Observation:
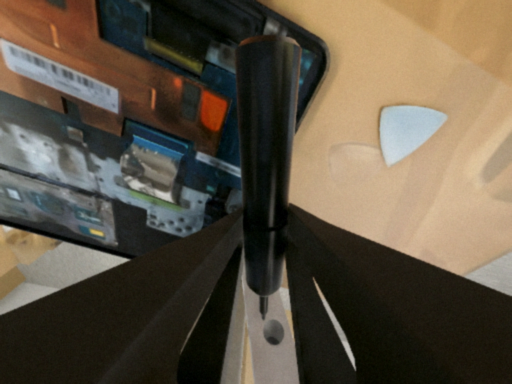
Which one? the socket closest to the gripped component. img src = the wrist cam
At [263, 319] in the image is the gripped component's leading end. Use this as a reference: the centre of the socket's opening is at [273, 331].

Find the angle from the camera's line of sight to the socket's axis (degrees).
19
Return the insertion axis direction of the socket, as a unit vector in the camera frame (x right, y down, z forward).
[0.01, 0.84, 0.54]
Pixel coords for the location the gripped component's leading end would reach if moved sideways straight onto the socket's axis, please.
[274, 320]
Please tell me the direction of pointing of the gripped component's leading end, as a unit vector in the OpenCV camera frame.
[0.01, 0.90, 0.44]
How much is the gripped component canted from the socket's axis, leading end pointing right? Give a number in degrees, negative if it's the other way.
+1
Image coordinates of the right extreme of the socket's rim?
[284, 333]
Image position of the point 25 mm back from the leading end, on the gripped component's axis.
[263, 293]
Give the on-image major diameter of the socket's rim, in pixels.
26
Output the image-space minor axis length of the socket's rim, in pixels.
21
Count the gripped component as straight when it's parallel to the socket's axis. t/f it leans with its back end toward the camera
false
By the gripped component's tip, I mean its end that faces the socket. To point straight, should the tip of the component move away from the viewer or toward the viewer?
away
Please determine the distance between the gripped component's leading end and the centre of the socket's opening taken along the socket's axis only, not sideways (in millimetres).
16.9
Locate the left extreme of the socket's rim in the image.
[263, 329]
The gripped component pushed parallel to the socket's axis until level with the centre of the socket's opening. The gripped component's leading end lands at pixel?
[263, 331]
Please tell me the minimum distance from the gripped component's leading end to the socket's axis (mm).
6.9
